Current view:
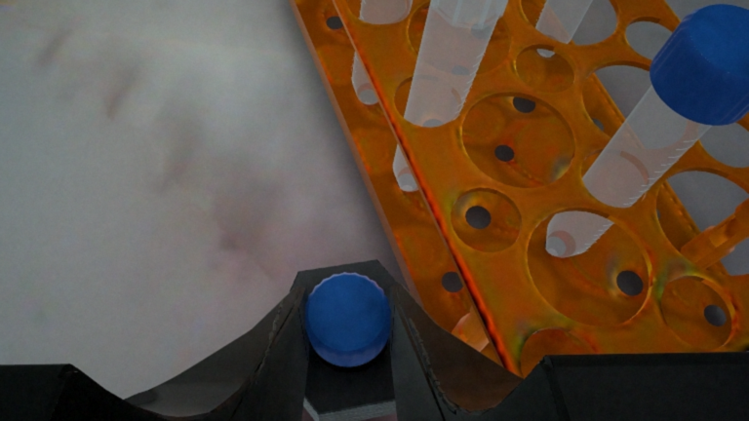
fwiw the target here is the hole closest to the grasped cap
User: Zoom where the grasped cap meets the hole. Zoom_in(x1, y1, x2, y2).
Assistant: zoom_in(280, 270, 420, 410)
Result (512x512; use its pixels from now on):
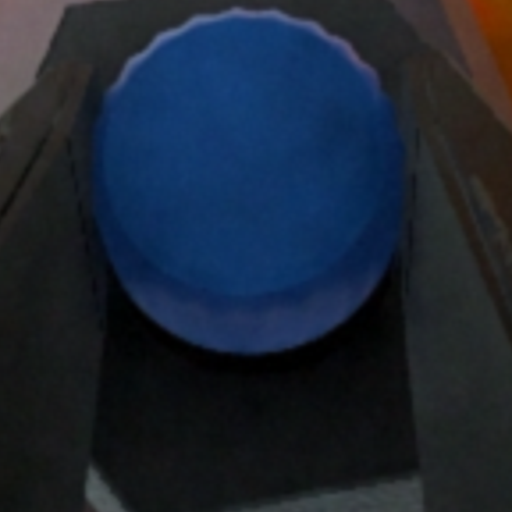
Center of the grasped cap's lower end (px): (251, 200)
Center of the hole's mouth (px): (254, 225)
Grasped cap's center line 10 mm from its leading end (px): (246, 162)
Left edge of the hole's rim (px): (105, 222)
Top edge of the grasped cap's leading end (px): (254, 55)
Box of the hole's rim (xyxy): [105, 83, 401, 375]
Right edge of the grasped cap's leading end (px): (401, 200)
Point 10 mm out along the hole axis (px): (257, 187)
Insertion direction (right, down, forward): [-0.06, 0.45, 0.89]
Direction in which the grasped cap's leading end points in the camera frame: [-0.01, 0.43, 0.90]
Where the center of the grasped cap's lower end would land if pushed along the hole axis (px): (247, 235)

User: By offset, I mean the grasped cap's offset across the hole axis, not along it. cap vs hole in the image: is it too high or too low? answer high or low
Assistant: low

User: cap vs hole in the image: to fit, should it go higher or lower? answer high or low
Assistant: high

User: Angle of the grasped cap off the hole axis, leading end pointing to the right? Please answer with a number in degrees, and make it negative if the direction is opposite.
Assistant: 3.3
